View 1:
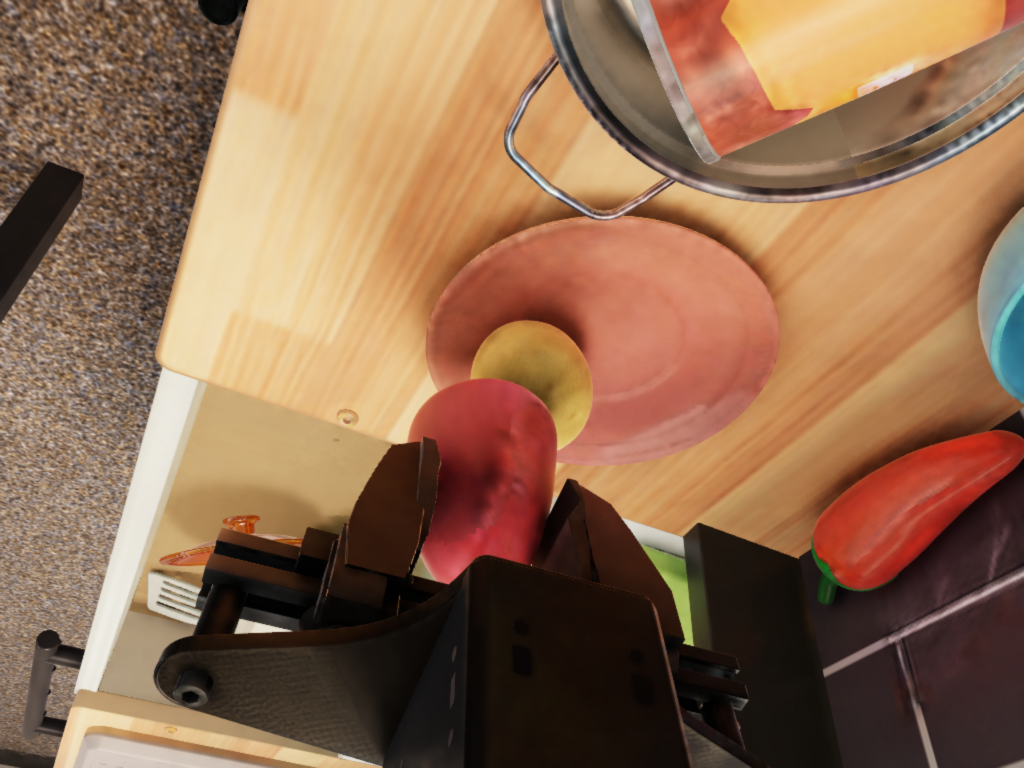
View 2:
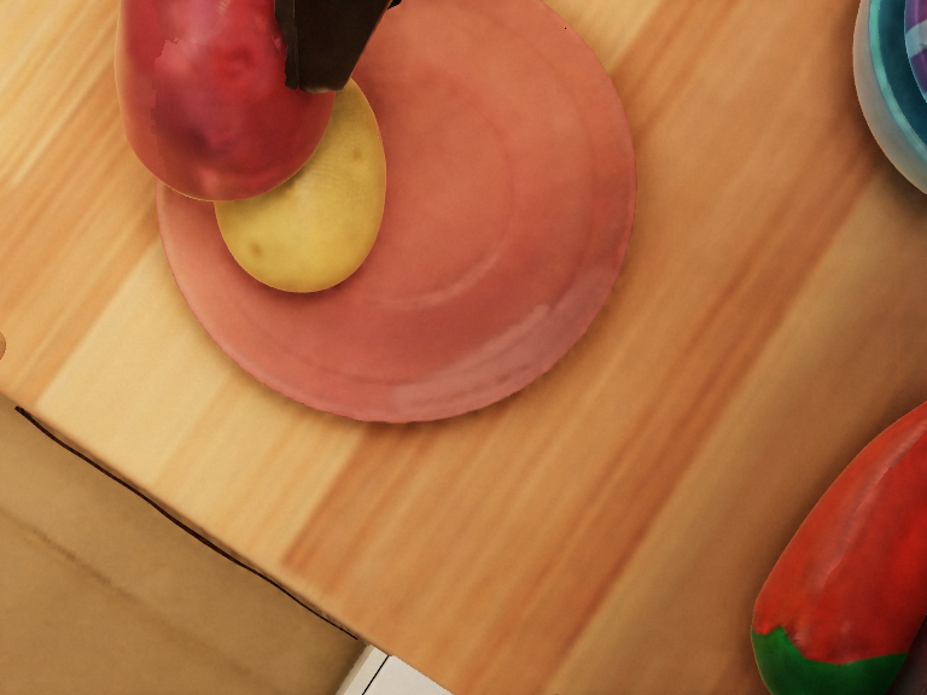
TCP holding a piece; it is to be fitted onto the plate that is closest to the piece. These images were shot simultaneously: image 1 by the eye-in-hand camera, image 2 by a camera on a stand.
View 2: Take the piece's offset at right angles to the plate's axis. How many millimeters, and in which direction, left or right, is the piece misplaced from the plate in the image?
28 mm, left
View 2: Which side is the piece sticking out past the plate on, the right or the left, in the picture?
left
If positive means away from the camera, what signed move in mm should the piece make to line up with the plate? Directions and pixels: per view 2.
-12 mm
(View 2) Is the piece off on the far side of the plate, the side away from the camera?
Yes
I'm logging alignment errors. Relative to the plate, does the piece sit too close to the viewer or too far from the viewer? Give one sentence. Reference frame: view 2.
It sits too far from the viewer.
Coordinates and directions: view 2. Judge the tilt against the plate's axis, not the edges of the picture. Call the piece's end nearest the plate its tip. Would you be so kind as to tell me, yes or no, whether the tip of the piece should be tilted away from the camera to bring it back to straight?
Yes
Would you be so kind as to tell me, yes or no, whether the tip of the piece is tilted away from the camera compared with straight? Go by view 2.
No
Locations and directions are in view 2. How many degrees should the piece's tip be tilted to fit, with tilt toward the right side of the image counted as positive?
5°
